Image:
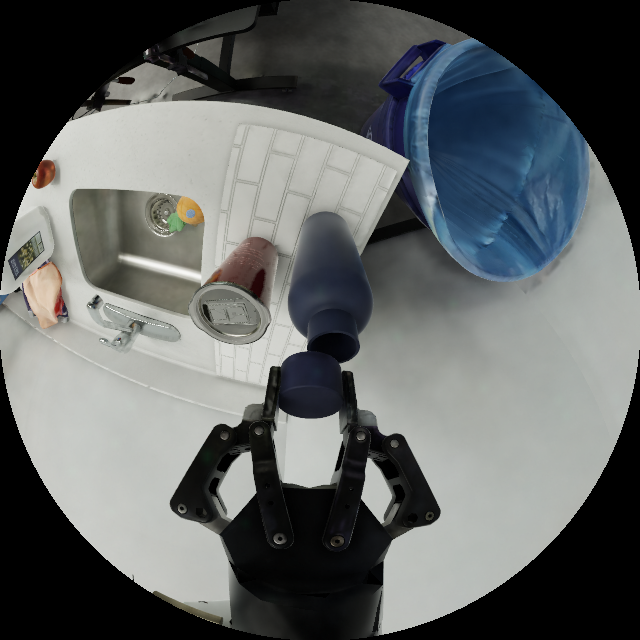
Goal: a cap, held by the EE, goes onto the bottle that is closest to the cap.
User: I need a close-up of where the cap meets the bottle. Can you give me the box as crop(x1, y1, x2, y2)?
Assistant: crop(250, 280, 400, 430)
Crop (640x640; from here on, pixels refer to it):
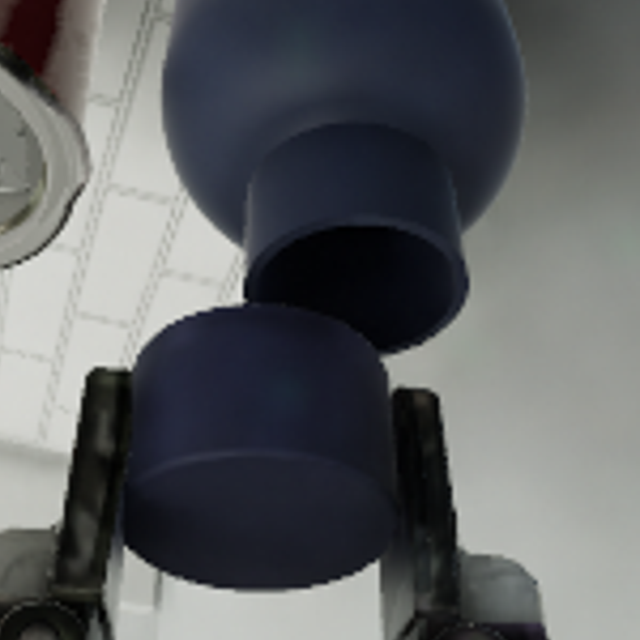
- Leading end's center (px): [259, 387]
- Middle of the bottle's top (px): [356, 294]
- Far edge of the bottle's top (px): [353, 361]
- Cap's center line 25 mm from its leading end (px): [256, 519]
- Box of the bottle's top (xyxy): [241, 214, 469, 360]
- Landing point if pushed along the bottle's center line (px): [260, 340]
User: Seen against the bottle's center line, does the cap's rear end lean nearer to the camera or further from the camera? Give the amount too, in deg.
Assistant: Nearer, 4.1°
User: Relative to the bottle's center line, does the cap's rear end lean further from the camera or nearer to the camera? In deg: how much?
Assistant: Nearer, 4.1°
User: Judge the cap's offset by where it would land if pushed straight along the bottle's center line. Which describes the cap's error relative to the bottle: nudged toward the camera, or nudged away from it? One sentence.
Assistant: It's nudged away from the camera.
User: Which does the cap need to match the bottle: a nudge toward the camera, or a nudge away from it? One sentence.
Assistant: It needs a nudge toward the camera.
